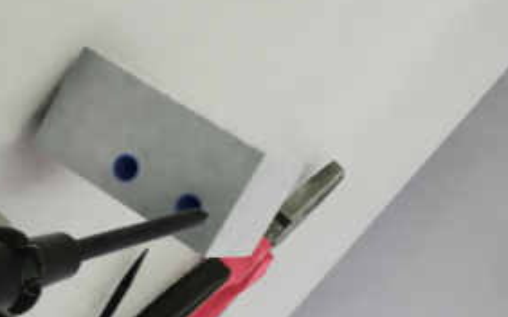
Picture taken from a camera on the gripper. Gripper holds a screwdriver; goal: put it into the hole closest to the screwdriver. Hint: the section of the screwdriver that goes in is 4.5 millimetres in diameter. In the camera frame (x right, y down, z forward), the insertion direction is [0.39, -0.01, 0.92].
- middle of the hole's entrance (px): (188, 207)
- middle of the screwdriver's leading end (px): (206, 214)
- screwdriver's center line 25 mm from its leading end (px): (159, 227)
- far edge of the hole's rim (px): (176, 206)
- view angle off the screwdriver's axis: 25 degrees
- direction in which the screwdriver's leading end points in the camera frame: [0.49, -0.15, 0.86]
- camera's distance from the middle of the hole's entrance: 27.6 cm
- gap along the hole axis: 4.2 mm
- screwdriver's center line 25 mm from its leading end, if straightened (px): (171, 212)
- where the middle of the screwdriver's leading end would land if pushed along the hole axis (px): (211, 215)
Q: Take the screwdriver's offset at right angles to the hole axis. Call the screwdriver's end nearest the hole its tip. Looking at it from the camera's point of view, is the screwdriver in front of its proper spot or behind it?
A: front
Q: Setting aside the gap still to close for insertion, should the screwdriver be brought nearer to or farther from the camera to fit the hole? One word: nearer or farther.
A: farther
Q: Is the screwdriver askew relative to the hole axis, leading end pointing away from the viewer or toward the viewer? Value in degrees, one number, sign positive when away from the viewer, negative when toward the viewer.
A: -6
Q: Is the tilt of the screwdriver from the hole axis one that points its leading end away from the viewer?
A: no
